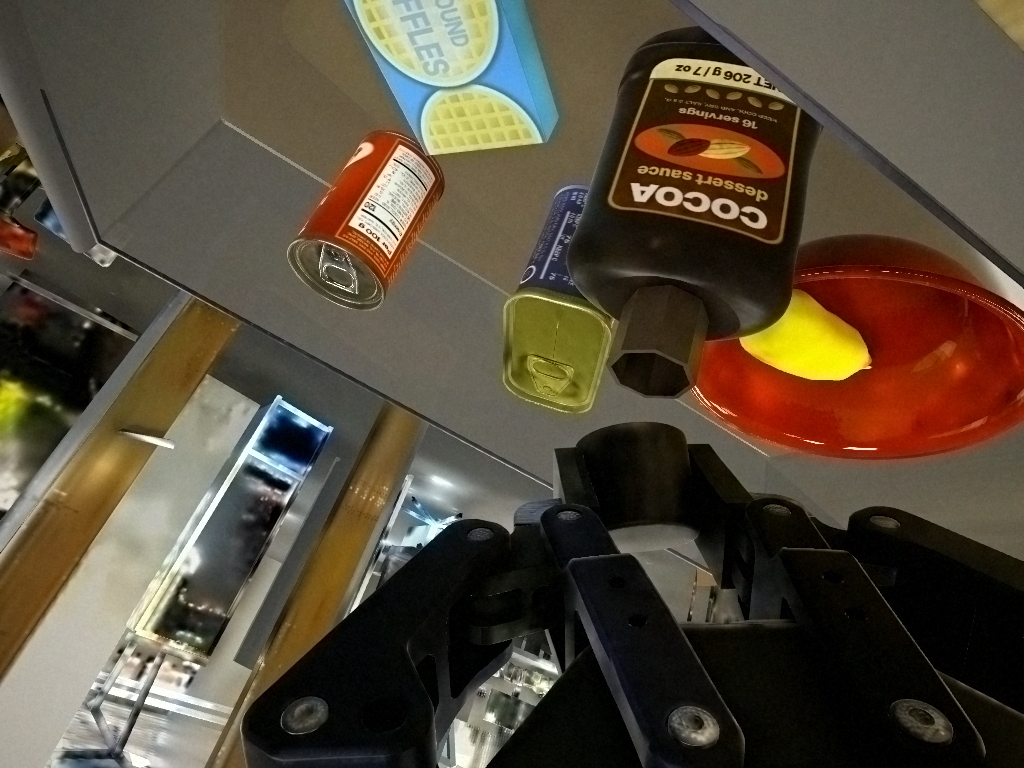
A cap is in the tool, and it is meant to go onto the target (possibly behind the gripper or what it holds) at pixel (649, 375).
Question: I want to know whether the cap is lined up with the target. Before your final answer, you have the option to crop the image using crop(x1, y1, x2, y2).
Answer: crop(510, 270, 850, 610)
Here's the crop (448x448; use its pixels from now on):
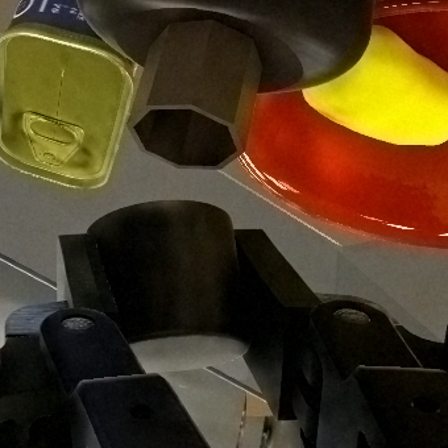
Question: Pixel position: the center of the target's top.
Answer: (184, 139)
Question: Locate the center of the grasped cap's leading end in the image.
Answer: (157, 229)
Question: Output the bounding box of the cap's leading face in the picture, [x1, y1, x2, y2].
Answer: [85, 198, 231, 255]
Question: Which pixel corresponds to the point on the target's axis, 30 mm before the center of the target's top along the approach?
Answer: (152, 263)
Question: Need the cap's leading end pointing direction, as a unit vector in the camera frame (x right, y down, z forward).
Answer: [-0.02, -0.88, 0.48]
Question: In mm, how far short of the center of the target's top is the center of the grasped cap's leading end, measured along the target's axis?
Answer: 19.8 mm
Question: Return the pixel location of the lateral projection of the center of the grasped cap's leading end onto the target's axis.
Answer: (164, 218)
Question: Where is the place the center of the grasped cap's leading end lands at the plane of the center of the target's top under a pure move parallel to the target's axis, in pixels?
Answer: (177, 151)
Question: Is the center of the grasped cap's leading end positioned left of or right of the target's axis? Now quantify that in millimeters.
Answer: left, 0.8 mm
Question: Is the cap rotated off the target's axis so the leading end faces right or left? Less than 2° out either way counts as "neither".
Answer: left
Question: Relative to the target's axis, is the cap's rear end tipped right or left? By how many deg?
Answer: right, 20°
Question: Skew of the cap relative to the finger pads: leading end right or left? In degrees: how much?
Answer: 0°
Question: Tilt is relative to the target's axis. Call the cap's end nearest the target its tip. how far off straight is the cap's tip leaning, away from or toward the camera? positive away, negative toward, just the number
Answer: -3°
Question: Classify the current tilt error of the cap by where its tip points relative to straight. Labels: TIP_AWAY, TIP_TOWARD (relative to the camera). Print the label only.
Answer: TIP_TOWARD
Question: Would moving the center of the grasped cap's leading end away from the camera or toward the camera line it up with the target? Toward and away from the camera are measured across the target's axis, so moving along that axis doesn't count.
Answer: toward
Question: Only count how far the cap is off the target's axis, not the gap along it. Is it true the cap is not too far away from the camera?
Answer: No
